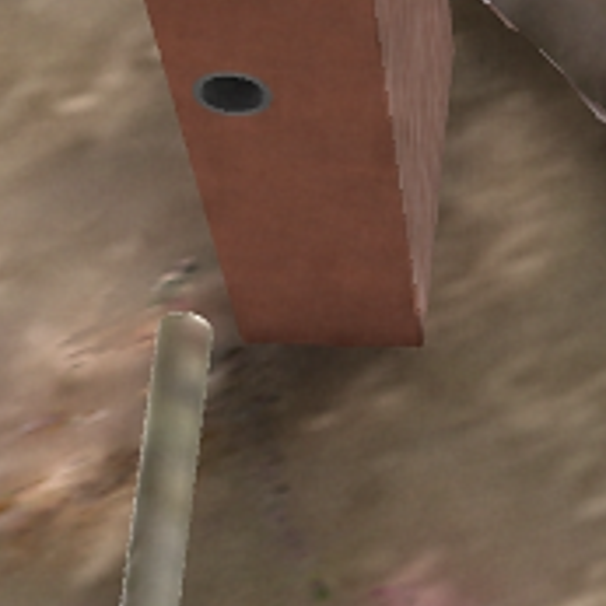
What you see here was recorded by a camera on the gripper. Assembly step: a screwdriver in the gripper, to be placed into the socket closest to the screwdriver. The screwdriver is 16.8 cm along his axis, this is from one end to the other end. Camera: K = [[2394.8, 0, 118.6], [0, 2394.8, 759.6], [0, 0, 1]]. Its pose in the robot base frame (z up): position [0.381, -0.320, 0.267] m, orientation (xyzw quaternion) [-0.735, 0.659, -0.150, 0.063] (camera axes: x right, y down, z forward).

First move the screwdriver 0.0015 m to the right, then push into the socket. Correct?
Yes. It's already straight, so go ahead.
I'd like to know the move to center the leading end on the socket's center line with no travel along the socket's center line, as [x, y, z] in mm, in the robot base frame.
[-0.1, -1.5, 0.0]
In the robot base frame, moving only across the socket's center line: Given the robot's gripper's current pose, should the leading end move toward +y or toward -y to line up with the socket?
-y
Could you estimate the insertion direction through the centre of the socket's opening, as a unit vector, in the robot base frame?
[1.00, -0.04, 0.00]
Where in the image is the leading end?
[186, 322]
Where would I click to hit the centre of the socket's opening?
[232, 94]
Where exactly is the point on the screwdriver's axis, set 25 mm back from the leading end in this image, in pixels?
[152, 547]
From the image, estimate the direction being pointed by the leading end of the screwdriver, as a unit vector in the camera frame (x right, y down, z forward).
[0.14, -0.94, 0.32]
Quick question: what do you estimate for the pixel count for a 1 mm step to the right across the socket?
9.6
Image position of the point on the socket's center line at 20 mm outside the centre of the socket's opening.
[209, 263]
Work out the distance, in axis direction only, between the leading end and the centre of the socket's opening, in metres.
0.0271 m
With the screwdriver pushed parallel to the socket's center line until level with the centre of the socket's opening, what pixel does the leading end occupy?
[218, 91]
